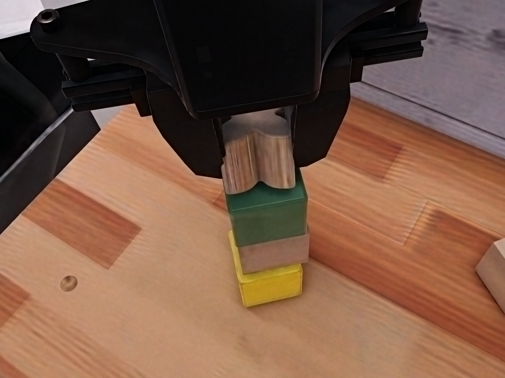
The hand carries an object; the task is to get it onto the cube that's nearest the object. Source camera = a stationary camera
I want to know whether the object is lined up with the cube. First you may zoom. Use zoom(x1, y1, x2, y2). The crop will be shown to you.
zoom(200, 80, 380, 260)
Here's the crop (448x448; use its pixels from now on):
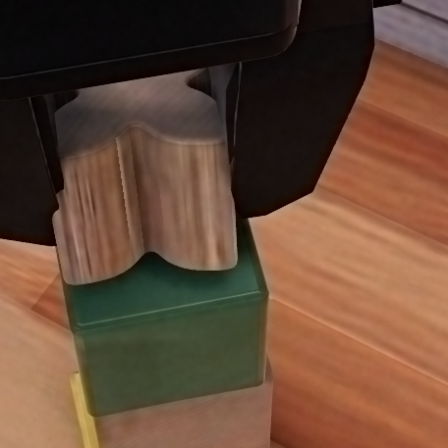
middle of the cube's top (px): (152, 230)
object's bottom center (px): (147, 217)
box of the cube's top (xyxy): [40, 135, 271, 333]
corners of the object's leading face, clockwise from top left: (61, 168), (224, 151), (241, 270), (64, 288)
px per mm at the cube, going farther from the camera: 5.7
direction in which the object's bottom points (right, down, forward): [0.09, 0.67, 0.74]
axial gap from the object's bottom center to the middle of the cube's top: 3.6 mm
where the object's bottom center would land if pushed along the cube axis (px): (149, 231)
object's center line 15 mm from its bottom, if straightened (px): (141, 153)
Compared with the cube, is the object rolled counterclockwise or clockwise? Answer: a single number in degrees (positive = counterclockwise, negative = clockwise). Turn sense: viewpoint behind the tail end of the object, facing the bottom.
-7
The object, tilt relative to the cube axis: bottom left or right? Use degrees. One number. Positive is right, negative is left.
1
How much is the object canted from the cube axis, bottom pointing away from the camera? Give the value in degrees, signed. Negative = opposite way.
-10
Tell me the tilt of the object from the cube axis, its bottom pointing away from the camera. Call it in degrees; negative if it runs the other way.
-10
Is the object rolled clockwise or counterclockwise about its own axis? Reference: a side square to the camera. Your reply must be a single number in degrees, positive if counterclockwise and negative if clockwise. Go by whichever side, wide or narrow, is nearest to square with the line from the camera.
-2
